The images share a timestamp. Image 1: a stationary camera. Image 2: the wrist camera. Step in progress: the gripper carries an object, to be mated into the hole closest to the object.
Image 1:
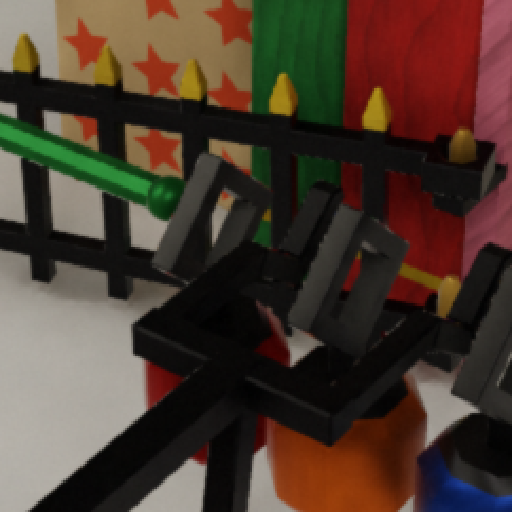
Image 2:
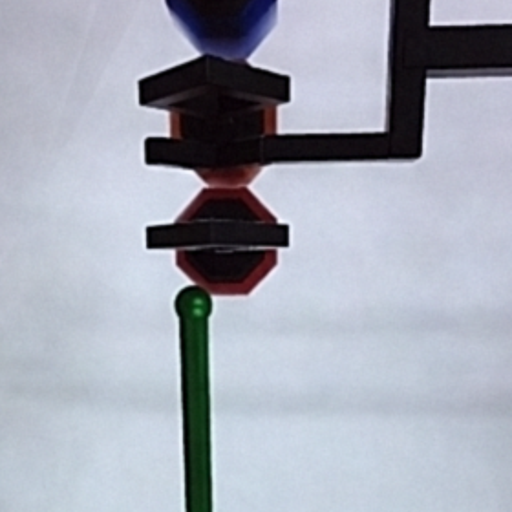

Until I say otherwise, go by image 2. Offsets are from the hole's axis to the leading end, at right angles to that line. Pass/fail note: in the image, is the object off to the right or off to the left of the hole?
Off to the left
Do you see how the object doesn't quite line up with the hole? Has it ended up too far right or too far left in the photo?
It's ended up too far left.
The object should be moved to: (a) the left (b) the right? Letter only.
b
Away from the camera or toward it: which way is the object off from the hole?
away
